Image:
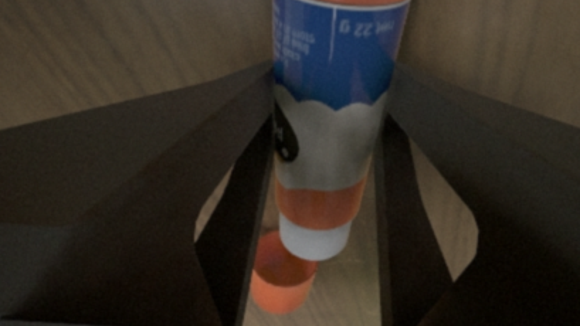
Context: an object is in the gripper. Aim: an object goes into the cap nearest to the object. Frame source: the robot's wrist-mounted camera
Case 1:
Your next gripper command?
Tilt the object's back end 4.8° right, pivoting on its leading end. Move the object 8.6 mm left and 1.5 mm away from the camera. Then push it straight in.
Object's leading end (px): (314, 231)
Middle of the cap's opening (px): (285, 256)
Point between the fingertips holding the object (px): (329, 83)
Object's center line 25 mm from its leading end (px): (319, 181)
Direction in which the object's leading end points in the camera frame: [-0.09, 0.70, 0.71]
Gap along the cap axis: 21.7 mm
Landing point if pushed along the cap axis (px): (305, 263)
